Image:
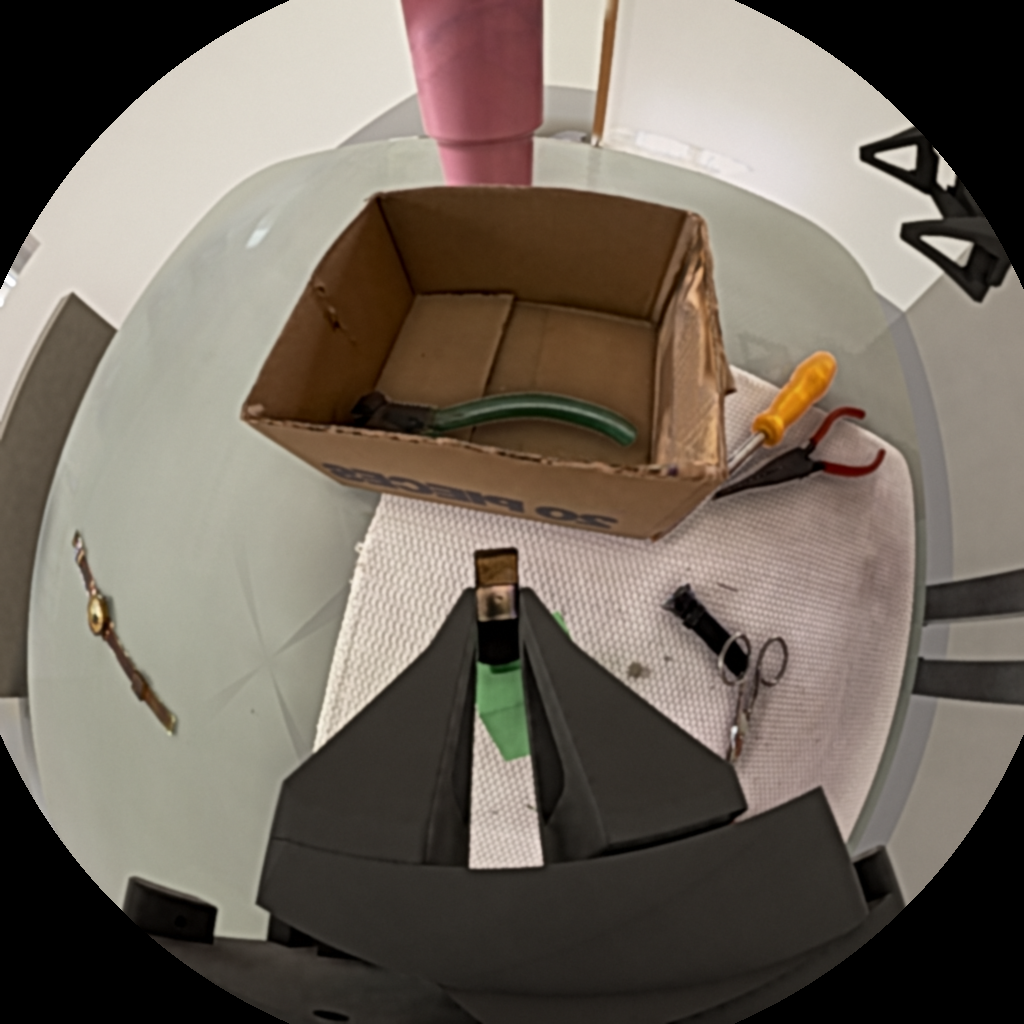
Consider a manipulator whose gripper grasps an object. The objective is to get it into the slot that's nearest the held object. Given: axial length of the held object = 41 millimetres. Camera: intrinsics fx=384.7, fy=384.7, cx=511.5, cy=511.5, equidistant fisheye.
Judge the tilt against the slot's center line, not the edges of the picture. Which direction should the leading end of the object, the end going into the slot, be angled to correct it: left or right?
right
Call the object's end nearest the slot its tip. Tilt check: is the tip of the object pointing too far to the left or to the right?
left
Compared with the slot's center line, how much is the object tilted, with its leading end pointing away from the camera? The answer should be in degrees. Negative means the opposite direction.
5
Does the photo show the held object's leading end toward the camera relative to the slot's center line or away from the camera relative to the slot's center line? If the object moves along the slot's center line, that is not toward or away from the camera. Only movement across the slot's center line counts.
Toward
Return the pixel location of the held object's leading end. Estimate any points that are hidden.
[500, 662]
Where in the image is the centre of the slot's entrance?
[521, 660]
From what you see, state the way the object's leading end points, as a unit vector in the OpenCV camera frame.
[0.01, 0.92, 0.39]
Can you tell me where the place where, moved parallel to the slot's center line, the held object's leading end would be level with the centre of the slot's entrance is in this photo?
[505, 674]
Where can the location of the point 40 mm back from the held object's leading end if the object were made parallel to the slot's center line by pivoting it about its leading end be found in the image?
[457, 556]
